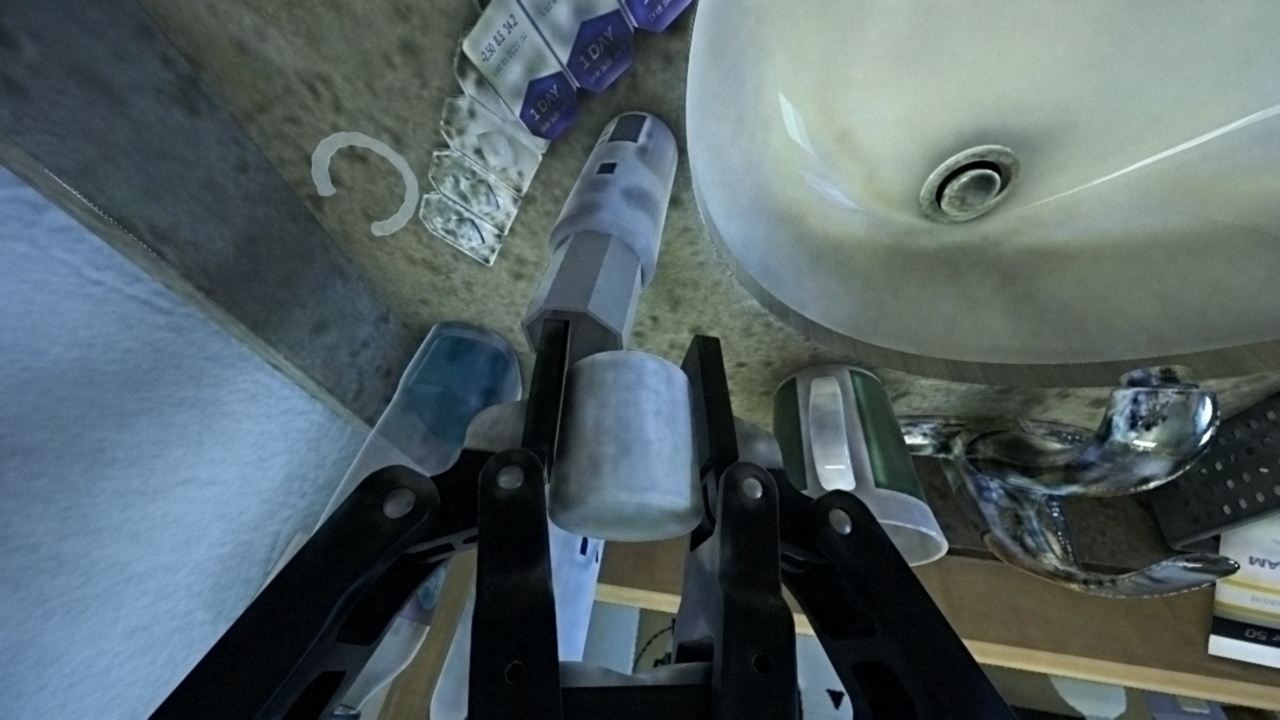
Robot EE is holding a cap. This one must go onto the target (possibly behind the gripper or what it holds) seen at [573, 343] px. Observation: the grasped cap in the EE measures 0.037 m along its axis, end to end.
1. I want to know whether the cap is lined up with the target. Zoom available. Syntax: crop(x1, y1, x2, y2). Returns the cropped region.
crop(450, 270, 790, 610)
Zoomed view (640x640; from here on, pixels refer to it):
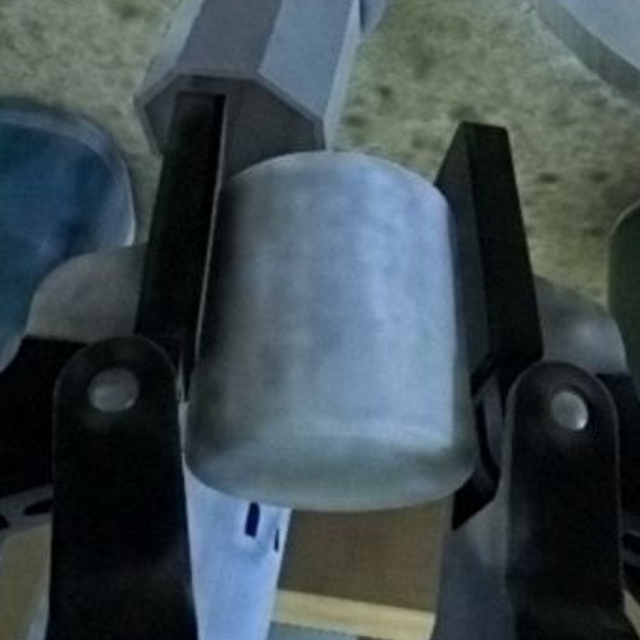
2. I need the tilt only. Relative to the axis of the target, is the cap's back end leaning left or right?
Right
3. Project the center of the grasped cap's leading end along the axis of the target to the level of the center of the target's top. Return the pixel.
[341, 177]
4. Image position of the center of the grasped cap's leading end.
[332, 218]
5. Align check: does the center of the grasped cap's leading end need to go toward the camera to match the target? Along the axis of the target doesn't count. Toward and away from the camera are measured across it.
Yes
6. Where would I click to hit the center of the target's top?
[232, 138]
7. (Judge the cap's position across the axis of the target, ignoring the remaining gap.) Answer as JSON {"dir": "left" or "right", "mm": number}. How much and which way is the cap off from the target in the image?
{"dir": "right", "mm": 17.3}
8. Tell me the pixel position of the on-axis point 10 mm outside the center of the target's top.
[214, 191]
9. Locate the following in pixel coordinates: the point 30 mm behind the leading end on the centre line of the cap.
[326, 423]
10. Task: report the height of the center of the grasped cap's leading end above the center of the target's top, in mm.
7.7 mm
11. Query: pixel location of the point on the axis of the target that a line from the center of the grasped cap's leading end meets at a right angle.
[218, 178]
